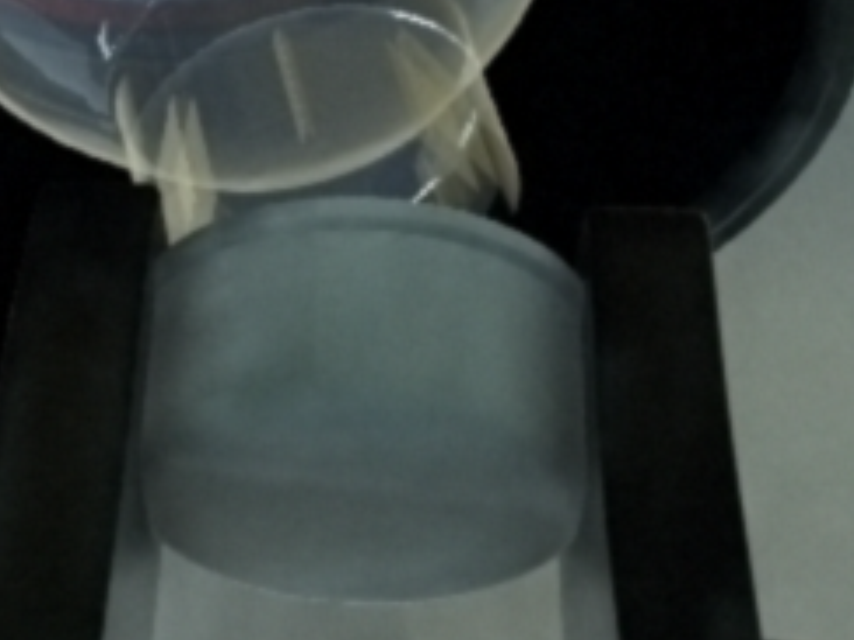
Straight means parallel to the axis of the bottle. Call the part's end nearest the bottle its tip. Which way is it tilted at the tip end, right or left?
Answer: right
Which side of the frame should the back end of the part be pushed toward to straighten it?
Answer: Right
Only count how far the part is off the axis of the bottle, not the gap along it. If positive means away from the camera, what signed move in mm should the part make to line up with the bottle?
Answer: +2.0 mm
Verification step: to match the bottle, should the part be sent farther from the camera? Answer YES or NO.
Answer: YES
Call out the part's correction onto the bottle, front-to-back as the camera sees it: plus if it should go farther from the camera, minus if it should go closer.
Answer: +2.0 mm
